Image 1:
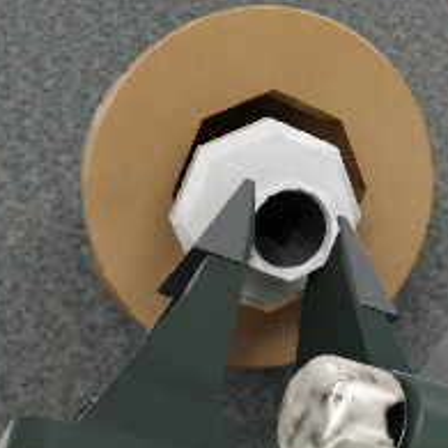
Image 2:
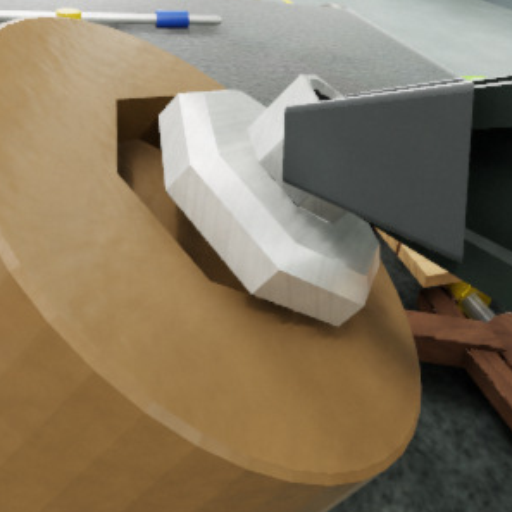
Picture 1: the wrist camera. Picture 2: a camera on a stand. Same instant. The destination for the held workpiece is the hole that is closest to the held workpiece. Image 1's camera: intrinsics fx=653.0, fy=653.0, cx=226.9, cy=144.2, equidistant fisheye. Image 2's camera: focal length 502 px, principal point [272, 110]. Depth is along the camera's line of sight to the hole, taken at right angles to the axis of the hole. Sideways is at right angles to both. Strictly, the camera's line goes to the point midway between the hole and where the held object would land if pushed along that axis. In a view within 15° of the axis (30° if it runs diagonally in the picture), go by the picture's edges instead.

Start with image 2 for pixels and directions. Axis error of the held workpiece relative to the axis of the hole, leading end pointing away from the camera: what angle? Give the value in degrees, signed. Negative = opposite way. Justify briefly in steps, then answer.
Leading end at [262, 203]
10 mm back along its center line: [299, 168]
If it were straight, that would be at [298, 166]
The difference has a component of 0.2 px toward the camera
At about 1.75 px/mm, that's 0.2 / 1.75 = 0.1 mm
Its tail end leans asin(0.1 / 10) = 1° that way, so its leading end points away from the camera
Answer: 1

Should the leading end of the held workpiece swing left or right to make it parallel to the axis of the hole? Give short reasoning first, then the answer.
Leading end at [262, 203]
10 mm back along its center line: [299, 168]
If it were straight, that would be at [298, 166]
The difference has a component of 1.7 px right
At about 5.6 px/mm, that's 1.7 / 5.6 = 0.3 mm
Its tail end leans asin(0.3 / 10) = 2° that way, so its leading end points left
Answer: Right

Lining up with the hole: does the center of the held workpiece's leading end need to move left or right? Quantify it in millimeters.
Left, 6.0 mm

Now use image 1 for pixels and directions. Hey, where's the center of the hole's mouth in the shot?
[273, 192]

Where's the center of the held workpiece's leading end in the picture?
[263, 214]

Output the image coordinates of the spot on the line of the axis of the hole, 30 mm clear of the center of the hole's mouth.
[315, 207]

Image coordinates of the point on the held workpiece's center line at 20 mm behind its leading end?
[287, 229]

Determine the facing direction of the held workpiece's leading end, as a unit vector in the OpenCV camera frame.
[-0.22, -0.07, 0.97]

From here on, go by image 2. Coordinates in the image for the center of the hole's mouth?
[231, 189]

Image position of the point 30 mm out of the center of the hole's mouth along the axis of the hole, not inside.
[339, 75]

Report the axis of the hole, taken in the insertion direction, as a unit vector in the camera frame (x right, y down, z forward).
[-0.65, 0.71, 0.27]

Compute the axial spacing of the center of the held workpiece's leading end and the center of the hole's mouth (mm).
3.3 mm

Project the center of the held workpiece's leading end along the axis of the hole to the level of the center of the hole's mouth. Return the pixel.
[250, 215]

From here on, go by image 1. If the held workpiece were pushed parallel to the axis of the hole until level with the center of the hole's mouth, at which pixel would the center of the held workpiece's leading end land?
[259, 212]
